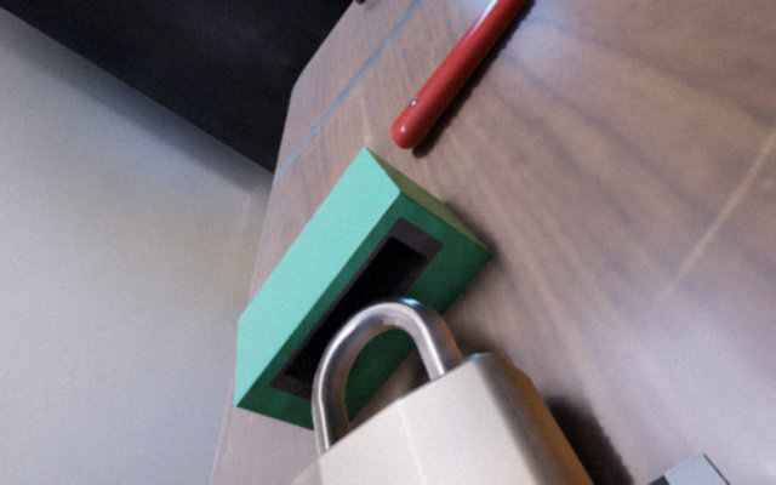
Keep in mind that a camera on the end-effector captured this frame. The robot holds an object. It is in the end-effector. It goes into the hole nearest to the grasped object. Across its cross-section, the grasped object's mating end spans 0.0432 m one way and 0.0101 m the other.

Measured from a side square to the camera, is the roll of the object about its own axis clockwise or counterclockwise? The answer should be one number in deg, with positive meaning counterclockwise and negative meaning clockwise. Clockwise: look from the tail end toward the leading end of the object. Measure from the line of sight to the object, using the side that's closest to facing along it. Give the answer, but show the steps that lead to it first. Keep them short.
Across its leading end, its midline runs from (338, 331) to (382, 296)
Square to the camera, that would run from (331, 323) to (389, 304)
So it's rolled about 30° counterclockwise
Final answer: 30
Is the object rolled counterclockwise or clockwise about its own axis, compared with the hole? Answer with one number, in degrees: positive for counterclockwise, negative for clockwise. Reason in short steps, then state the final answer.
Across its leading end, its midline runs from (338, 331) to (382, 296)
Matched to the hole, that would run from (342, 332) to (379, 294)
So it's rolled about 9° clockwise
Final answer: -9
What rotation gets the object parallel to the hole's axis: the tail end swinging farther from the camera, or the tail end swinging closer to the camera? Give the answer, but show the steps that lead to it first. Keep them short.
Leading end at (360, 313)
30 mm back along its center line: (395, 429)
If it were straight, that would be at (394, 411)
The difference has a component of 20.2 px farther from the camera
At about 3.63 px/mm, that's 20.2 / 3.63 = 5.6 mm
Its tail end leans asin(5.6 / 30) = 11° that way, so its leading end points closer to the camera
Final answer: Closer
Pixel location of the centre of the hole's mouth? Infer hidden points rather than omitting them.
(354, 317)
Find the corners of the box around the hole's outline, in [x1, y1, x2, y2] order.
[283, 235, 428, 388]
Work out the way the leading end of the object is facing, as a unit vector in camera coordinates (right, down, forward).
[-0.26, -0.61, 0.75]
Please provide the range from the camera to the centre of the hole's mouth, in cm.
11.1 cm
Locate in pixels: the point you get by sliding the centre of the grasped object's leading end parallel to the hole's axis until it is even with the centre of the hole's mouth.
(358, 308)
